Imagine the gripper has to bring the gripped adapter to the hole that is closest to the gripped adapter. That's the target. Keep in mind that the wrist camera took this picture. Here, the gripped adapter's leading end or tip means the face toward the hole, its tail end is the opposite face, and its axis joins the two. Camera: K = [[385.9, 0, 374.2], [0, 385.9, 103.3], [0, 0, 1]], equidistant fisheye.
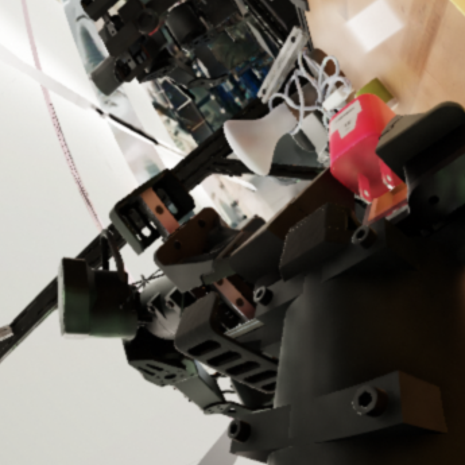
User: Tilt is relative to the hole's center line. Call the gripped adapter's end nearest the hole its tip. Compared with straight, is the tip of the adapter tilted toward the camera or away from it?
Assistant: The tip is tilted 20° away from the camera.
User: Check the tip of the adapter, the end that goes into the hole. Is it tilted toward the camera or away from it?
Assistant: Away from it
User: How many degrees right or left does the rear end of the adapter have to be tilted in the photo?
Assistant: 8° right.
